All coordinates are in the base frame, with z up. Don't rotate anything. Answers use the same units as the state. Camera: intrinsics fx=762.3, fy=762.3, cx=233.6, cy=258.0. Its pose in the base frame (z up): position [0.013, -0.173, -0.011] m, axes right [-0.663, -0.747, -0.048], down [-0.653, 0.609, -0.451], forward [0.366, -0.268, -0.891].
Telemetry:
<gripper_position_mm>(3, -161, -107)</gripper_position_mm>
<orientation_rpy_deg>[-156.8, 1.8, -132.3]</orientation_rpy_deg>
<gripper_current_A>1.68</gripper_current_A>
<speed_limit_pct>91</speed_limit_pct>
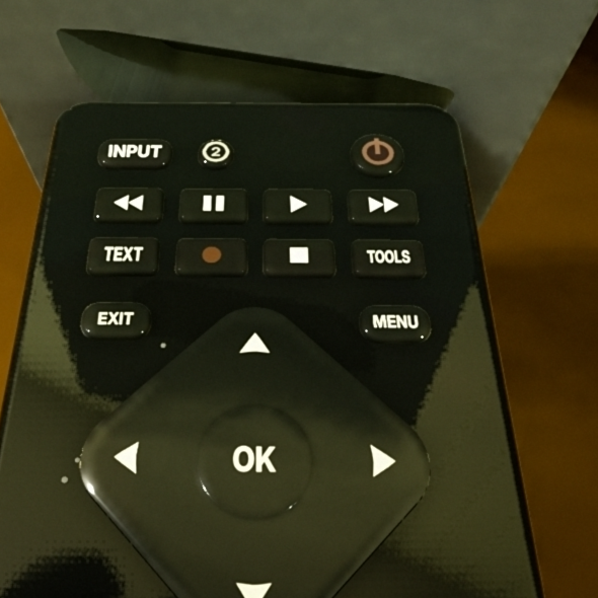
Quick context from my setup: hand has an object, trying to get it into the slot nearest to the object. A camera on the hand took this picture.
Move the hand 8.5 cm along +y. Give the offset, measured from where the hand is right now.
(0, 85, 0)
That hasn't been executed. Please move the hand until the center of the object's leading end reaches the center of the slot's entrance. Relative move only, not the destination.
(5, -3, 2)
